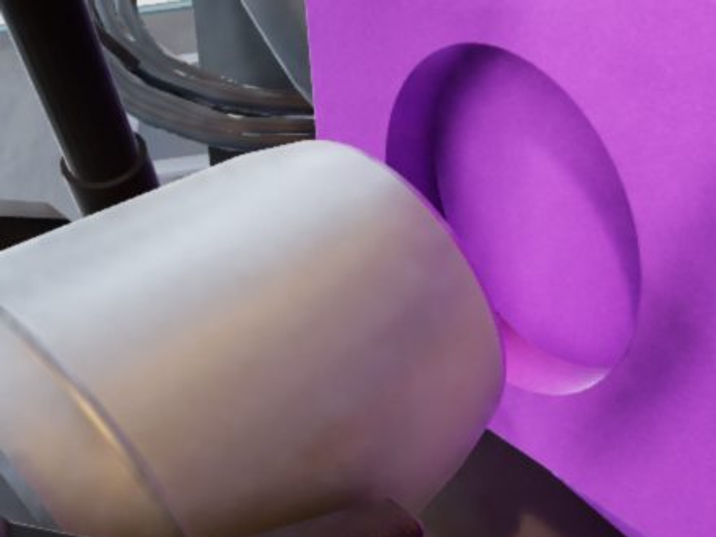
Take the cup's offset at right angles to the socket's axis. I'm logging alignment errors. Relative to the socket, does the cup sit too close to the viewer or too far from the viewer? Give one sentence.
It sits too far from the viewer.
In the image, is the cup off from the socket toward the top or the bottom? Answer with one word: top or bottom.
bottom
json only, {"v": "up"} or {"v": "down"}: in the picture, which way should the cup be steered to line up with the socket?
{"v": "up"}
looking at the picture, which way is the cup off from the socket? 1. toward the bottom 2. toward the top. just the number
1
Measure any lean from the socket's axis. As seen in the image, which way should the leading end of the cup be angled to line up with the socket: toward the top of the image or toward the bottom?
bottom
